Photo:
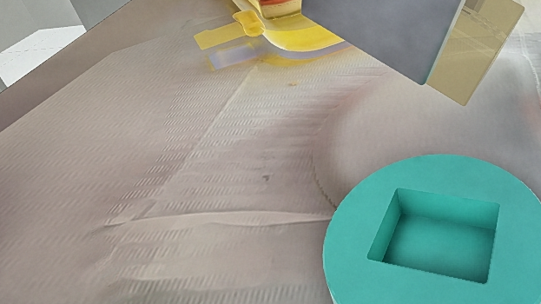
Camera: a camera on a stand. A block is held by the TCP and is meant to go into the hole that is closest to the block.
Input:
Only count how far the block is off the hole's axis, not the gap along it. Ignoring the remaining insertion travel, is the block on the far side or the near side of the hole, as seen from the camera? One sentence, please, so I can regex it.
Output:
It is on the far side.
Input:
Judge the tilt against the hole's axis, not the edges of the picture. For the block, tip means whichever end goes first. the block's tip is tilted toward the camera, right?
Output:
no
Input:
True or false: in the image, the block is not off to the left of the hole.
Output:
True
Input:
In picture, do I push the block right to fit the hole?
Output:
No
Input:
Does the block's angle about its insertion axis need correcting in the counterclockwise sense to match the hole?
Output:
Yes.
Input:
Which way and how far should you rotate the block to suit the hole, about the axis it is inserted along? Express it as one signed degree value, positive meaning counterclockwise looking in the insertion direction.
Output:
+11°
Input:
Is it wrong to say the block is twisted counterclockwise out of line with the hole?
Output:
Yes
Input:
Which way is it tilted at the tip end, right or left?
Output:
left
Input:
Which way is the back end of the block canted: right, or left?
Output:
It's canted right.
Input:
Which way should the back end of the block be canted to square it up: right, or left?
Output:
It should be canted left.
